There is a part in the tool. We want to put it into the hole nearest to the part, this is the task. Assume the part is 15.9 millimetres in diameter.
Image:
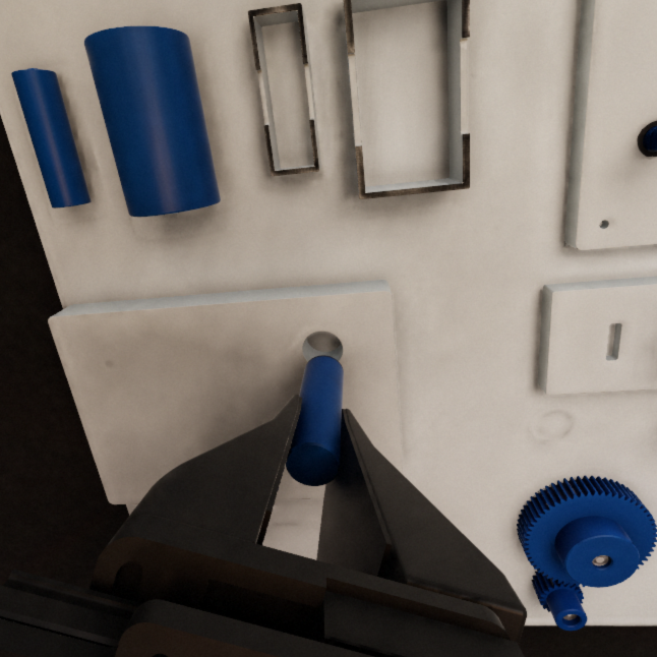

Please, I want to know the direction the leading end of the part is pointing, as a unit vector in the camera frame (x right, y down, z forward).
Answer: [0.07, -0.32, 0.94]
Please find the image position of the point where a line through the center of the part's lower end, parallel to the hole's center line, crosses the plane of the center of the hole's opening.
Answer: [325, 358]
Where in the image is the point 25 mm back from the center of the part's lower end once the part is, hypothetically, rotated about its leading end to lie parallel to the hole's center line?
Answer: [319, 410]
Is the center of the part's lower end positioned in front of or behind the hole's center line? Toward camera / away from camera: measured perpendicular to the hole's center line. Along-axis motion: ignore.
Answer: behind
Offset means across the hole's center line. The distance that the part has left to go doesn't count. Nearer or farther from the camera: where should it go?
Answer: nearer
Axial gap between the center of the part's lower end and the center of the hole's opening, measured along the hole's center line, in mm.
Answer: 11.3 mm
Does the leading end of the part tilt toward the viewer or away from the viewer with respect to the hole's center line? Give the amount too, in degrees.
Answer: toward, 0.6°
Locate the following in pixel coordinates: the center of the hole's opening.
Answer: [322, 349]
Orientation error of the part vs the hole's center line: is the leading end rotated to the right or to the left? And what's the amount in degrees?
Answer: right, 0.2°
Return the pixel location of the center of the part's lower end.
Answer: [324, 372]
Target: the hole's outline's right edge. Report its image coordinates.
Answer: [342, 352]
